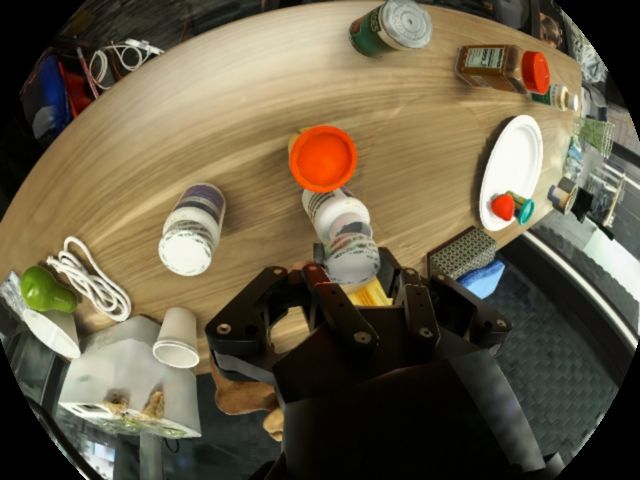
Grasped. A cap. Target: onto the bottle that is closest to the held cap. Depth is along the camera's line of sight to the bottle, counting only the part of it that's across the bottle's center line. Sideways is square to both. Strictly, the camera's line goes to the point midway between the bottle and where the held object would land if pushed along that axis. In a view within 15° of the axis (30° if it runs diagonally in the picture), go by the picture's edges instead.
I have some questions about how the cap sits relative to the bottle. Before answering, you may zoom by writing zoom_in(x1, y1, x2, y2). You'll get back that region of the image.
zoom_in(300, 200, 400, 300)
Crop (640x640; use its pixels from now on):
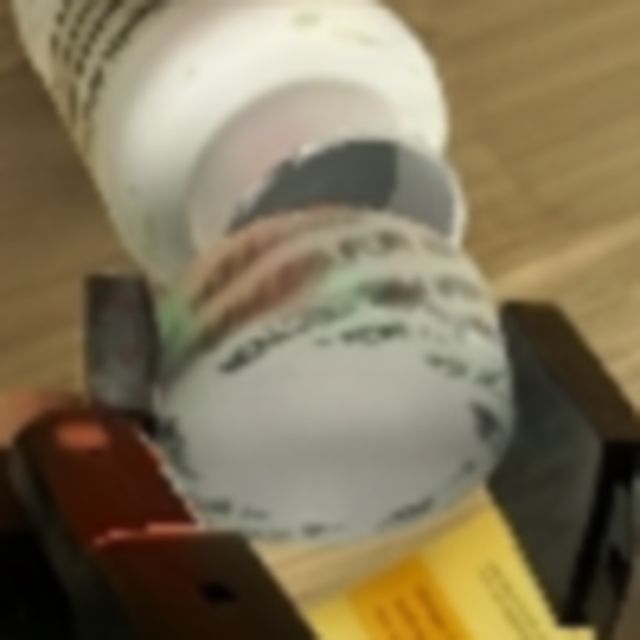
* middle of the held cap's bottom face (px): (323, 329)
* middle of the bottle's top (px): (345, 247)
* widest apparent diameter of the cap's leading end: 335 px
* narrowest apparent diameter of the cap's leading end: 236 px
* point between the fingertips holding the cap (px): (312, 357)
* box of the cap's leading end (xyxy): [155, 201, 489, 438]
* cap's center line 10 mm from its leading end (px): (332, 393)
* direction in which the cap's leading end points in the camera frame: [0.00, -0.67, 0.74]
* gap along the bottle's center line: 7 mm
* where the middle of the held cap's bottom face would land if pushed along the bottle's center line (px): (301, 294)

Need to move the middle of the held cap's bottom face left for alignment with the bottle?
no

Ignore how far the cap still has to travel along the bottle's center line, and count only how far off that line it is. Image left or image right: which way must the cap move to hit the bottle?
Image right

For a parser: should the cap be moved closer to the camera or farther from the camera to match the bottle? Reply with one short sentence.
It should be moved closer to the camera.

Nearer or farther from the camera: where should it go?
nearer

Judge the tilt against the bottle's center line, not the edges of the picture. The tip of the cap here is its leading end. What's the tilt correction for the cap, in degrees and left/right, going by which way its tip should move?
17° left

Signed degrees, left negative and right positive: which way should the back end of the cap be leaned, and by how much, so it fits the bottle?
+17°
